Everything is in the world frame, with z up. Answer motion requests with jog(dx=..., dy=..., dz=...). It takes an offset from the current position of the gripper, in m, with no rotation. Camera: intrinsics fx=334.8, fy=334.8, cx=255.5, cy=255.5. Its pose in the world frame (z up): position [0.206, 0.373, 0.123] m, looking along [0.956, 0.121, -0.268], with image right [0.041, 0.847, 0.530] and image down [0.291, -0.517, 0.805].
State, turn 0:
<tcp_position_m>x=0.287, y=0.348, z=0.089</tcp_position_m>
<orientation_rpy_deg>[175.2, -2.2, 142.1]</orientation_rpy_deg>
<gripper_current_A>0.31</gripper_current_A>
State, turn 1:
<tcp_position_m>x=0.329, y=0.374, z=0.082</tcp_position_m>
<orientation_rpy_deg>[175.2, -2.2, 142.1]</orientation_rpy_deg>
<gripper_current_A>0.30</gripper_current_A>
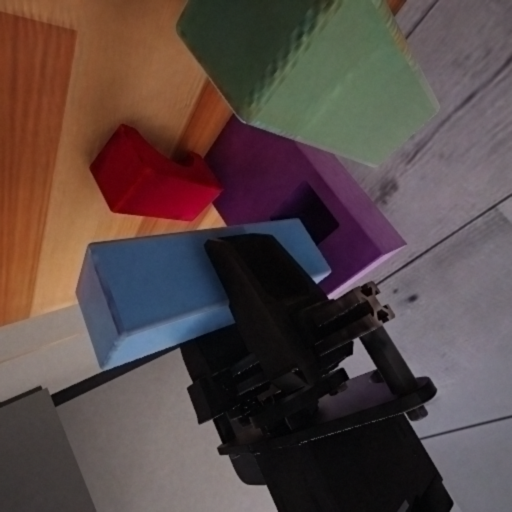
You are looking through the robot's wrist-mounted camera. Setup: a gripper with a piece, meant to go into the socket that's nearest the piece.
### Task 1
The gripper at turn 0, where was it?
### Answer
x=0.287, y=0.348, z=0.089
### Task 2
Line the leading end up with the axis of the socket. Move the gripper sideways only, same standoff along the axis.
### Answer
jog(dx=-0.003, dy=0.003, dz=-0.018)
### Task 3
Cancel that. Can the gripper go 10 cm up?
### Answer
jog(dx=0.000, dy=0.000, dz=0.100)
